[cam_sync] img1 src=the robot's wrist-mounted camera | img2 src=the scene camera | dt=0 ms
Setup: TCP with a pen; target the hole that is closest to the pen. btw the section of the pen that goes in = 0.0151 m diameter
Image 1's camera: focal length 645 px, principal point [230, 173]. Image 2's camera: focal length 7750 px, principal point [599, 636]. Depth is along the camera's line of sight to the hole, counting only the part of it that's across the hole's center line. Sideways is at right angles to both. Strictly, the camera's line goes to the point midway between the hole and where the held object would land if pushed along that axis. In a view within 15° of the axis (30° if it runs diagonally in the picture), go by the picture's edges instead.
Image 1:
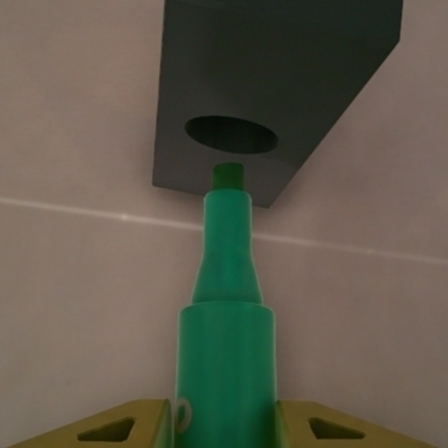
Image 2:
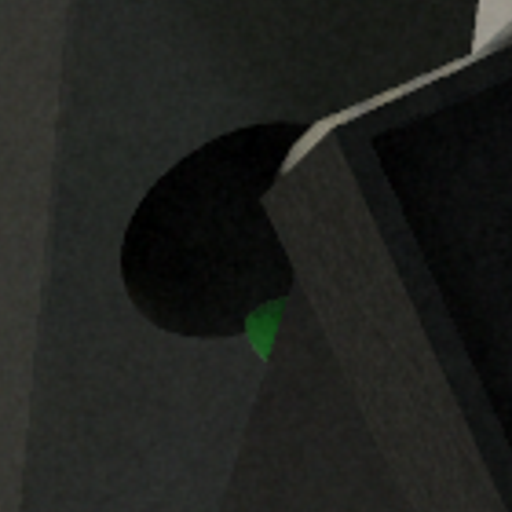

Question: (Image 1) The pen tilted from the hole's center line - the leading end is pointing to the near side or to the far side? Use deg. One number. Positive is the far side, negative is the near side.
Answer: +7.3

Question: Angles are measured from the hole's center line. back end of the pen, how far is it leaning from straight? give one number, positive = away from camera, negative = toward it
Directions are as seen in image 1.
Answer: -7.3°

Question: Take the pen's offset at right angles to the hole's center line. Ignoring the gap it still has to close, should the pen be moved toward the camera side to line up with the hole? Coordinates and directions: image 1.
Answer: Yes

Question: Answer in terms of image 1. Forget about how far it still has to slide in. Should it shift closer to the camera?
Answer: Yes

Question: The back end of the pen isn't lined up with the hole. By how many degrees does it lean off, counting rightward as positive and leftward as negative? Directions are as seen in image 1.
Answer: +8.5°

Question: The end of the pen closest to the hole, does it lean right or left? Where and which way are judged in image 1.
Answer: It leans left.

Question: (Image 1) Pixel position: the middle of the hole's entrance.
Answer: [231, 136]

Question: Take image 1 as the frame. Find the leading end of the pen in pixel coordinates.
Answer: [228, 162]

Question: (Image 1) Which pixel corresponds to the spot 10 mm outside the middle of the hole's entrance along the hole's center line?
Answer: [221, 191]

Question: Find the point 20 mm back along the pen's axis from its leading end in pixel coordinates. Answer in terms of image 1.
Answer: [227, 274]

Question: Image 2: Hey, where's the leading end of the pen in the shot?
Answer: [271, 307]

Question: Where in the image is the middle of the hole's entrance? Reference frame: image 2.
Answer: [243, 230]

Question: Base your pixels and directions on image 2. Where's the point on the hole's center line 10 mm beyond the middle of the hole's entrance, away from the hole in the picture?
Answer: [311, 327]

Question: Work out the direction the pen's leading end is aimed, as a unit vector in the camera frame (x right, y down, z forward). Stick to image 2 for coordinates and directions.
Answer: [-0.57, -0.48, 0.67]

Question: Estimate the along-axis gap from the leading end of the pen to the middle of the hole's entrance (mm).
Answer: 3.7

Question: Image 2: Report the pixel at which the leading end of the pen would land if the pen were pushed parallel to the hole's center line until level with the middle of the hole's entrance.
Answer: [246, 271]

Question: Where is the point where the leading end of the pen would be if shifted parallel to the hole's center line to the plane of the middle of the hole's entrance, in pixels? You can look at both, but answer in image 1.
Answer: [231, 143]

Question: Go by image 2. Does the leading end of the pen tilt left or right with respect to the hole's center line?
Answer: left

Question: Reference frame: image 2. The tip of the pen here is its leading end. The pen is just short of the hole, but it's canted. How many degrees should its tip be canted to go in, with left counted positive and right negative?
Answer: -10.9°
